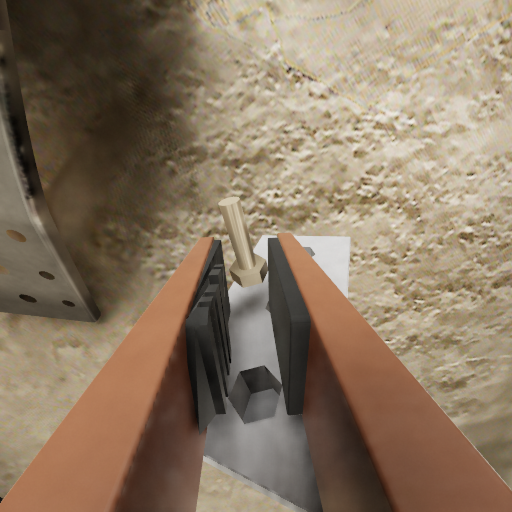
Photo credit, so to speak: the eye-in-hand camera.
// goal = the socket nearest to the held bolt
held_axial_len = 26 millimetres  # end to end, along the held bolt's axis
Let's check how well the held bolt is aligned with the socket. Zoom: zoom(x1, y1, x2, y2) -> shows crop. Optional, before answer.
zoom(180, 140, 370, 330)
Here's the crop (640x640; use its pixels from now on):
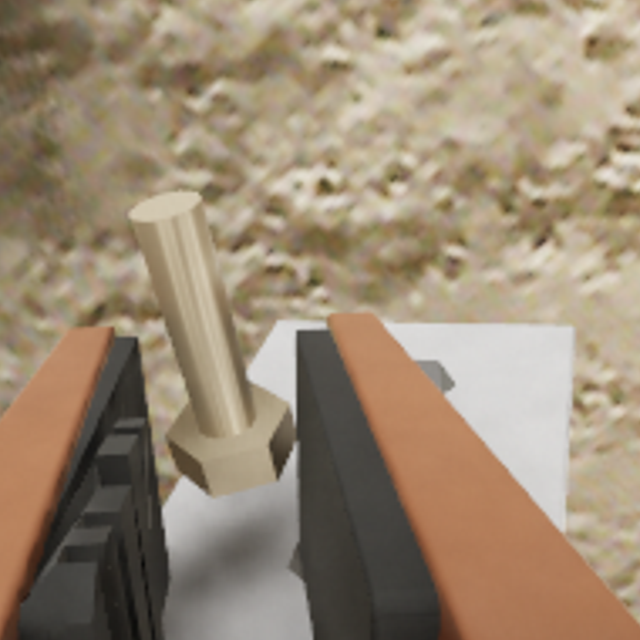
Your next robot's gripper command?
Shift the held bolt 9 mm right and 2 mm toward the camera. Then slide it straight in.
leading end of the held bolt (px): [237, 454]
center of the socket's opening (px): [352, 551]
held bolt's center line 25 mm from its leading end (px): [168, 217]
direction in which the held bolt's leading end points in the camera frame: [0.21, 0.80, 0.56]
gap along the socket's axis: 16 mm
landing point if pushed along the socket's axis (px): [269, 559]
